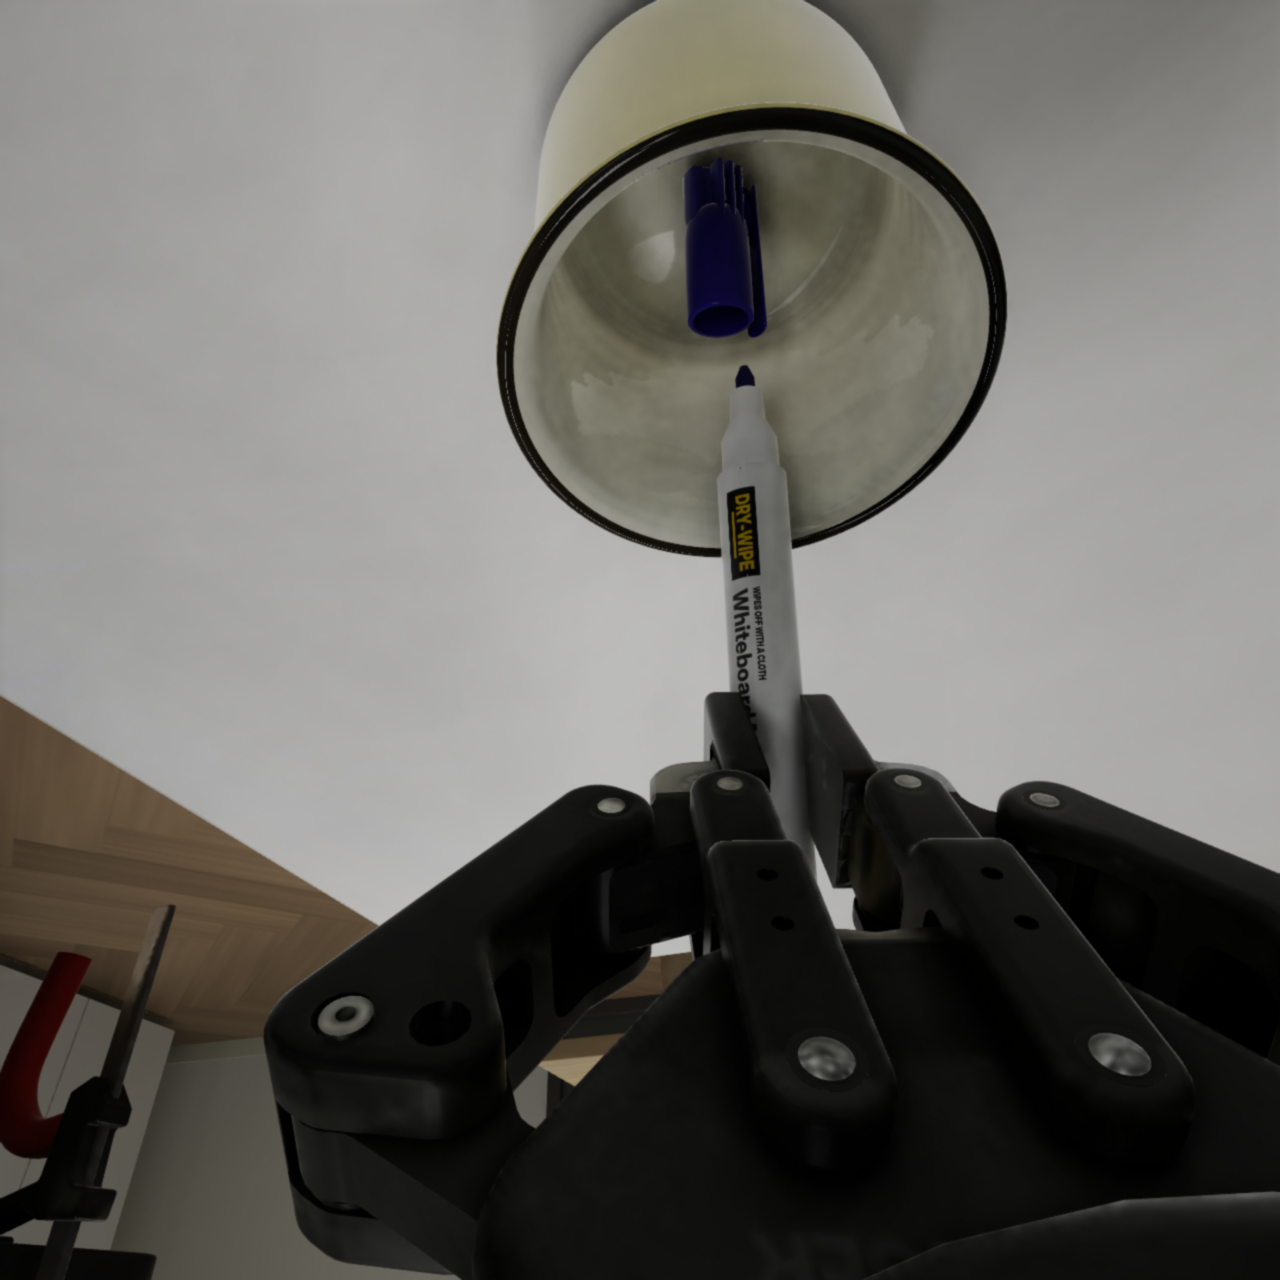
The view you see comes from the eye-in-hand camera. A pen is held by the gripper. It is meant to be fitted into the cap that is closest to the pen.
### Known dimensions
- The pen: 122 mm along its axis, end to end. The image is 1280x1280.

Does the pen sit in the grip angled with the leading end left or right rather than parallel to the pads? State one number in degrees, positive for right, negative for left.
-1
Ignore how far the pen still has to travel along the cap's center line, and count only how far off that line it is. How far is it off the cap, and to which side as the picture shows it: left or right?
4.8 mm to the right
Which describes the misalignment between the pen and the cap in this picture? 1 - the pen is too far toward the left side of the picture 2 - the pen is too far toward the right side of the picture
2
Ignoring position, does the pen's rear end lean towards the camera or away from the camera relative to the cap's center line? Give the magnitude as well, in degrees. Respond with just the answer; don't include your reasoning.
towards, 7 degrees
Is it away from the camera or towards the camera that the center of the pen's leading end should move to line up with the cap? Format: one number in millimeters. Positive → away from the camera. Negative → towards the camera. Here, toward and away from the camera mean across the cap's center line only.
2.5
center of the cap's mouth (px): (720, 320)
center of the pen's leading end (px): (743, 365)
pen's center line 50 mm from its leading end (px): (757, 569)
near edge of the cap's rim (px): (719, 305)
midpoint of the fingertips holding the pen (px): (765, 736)
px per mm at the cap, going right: 4.3
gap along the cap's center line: 13.1 mm
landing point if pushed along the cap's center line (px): (740, 313)
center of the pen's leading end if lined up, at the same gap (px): (723, 372)
